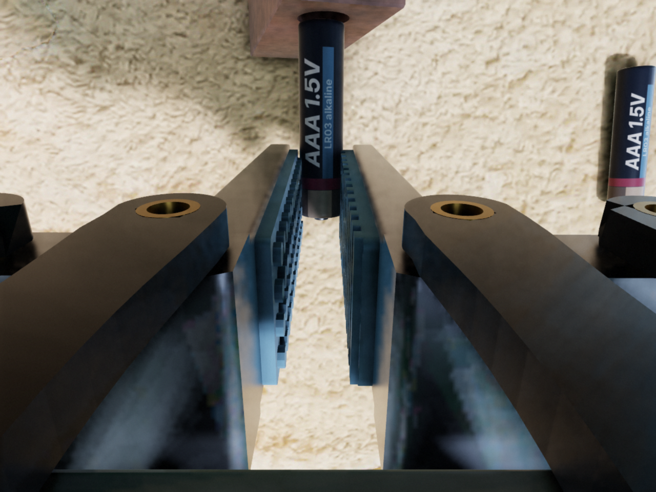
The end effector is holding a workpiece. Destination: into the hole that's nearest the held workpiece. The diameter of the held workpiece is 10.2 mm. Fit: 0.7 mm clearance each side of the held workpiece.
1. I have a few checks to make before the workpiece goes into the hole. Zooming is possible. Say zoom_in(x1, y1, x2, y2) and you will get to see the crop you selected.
zoom_in(200, 0, 400, 200)
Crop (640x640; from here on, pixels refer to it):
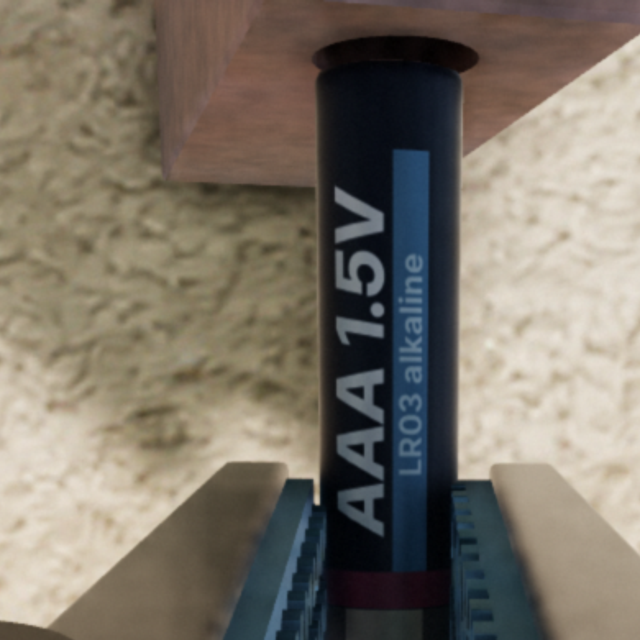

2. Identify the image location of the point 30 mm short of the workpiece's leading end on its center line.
(388, 511)

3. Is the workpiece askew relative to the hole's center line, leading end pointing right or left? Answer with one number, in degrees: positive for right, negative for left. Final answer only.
1

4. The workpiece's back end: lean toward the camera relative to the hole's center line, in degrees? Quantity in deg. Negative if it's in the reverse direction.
-3

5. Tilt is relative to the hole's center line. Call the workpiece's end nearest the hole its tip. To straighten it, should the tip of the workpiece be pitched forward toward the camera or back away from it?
The tip should be pitched back away from the camera.

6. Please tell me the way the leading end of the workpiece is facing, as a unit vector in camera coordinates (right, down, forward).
[0.00, -0.97, -0.26]

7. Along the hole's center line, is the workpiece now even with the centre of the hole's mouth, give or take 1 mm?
Yes

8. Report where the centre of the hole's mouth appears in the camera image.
(395, 60)

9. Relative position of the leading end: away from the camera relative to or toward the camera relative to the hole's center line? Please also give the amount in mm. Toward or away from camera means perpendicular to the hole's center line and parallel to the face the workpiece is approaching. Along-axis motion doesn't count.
Toward, 0.2 mm

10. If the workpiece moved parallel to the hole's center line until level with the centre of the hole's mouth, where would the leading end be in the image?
(388, 59)

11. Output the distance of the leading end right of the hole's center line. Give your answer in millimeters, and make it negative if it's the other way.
-0.5

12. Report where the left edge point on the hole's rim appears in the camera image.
(311, 60)

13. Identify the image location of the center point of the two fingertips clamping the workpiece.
(388, 628)

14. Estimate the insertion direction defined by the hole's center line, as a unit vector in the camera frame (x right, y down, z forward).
[-0.01, -0.98, -0.20]

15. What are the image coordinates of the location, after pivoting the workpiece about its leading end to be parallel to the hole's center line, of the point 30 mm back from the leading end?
(394, 512)

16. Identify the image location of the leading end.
(388, 71)

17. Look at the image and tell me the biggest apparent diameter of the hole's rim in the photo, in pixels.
167 px

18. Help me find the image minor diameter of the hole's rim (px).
46 px
